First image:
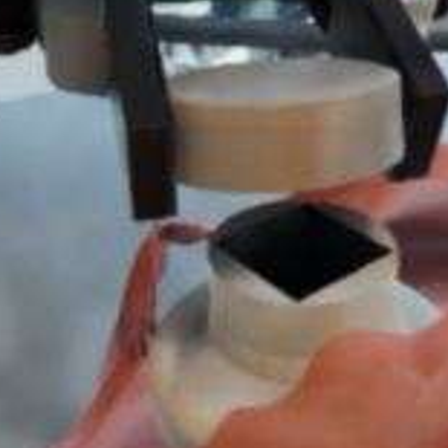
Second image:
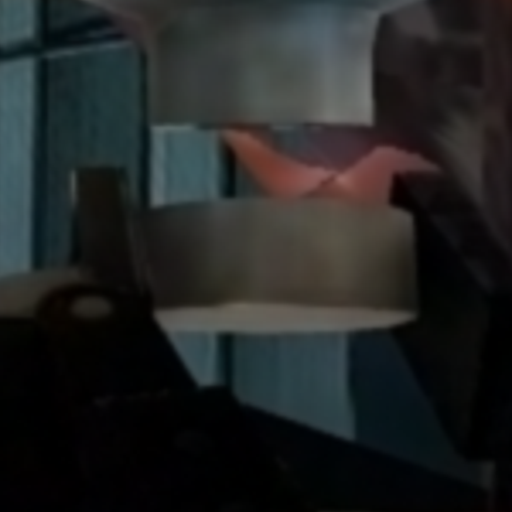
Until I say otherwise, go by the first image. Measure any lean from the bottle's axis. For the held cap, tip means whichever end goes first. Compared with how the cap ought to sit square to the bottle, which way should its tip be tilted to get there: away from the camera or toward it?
Away from the camera
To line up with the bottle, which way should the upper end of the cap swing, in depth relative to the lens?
Toward the lens
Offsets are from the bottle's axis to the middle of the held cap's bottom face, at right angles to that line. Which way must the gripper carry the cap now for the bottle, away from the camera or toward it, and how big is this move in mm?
Toward the camera, 6.3 mm.
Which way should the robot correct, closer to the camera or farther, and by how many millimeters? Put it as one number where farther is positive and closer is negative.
-6.3 mm
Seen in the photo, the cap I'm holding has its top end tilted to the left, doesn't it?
Yes
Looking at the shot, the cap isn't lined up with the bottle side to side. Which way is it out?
Left
